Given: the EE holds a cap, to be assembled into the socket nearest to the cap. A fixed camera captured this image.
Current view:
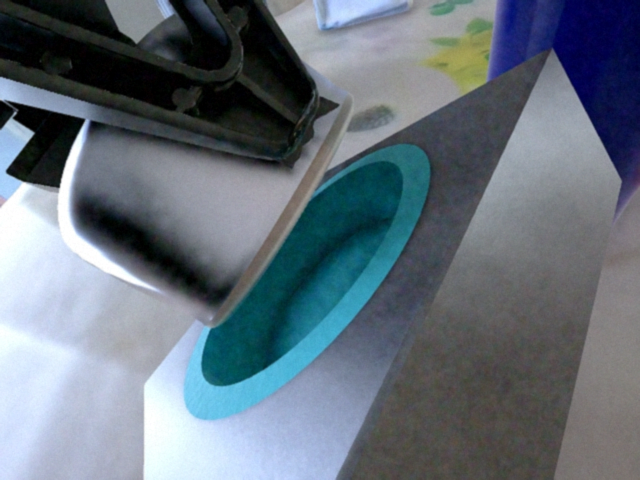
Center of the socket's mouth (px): (292, 256)
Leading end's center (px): (283, 213)
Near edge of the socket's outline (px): (335, 306)
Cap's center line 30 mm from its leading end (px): (183, 152)
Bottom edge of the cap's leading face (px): (218, 320)
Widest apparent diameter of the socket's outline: 288 px
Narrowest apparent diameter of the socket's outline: 92 px
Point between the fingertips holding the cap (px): (265, 181)
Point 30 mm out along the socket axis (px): (205, 180)
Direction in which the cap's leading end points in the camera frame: [0.83, 0.50, 0.23]
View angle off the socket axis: 73°
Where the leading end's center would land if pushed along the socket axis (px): (306, 235)

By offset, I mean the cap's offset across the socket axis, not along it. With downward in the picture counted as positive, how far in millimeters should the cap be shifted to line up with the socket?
+7.2 mm

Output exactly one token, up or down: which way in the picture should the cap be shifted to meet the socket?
down

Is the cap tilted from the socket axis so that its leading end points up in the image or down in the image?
Up

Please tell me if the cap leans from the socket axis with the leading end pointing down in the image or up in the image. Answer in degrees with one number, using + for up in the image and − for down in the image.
+11

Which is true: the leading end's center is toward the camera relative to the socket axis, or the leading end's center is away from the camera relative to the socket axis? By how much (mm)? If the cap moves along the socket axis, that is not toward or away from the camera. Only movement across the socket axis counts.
Away, 3.6 mm

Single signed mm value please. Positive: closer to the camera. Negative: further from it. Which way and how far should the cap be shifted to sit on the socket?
3.6

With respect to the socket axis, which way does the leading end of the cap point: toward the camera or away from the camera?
Toward

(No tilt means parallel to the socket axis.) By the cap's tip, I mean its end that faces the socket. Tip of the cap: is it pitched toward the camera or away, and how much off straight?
Toward, 6°
